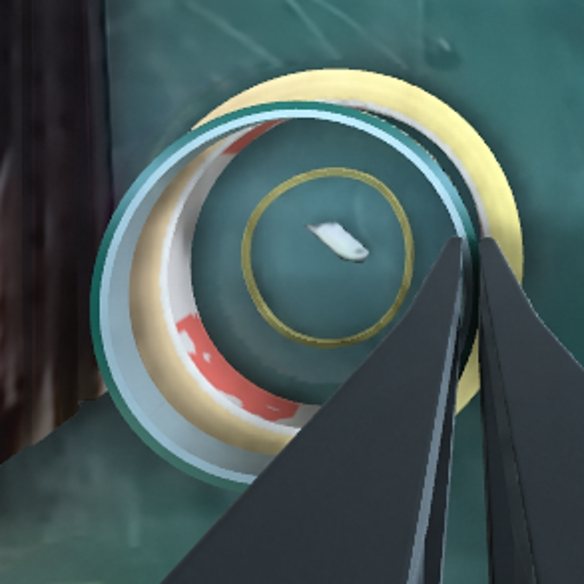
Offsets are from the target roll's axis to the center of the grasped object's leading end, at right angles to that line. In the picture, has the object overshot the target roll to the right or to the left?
It has overshot to the left.
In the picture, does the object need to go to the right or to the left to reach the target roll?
It needs to go to the right.
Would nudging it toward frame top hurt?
No
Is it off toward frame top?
No
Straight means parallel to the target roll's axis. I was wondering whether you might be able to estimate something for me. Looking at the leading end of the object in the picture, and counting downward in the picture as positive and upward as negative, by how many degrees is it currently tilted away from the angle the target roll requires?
-2.6°
